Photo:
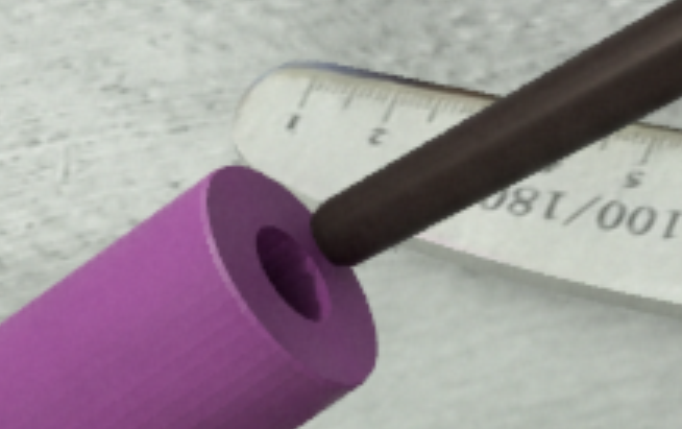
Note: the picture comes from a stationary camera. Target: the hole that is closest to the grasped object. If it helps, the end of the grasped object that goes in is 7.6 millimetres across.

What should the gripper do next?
Tilt the grasped object's back end 5.7° toward the top of the picture, pivoting on its leading end. Move the grasped object 8.5 mm toward the viewer. Then push it straight in.
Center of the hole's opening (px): (293, 273)
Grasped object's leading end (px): (322, 243)
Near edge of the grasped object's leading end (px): (311, 251)
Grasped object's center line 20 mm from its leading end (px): (503, 144)
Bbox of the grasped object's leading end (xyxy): [302, 212, 342, 273]

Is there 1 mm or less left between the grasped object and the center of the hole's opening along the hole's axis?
Yes
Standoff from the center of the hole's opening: 0.2 mm
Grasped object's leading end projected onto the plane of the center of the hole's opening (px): (321, 244)
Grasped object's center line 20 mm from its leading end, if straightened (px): (490, 126)
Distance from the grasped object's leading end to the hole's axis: 8.5 mm
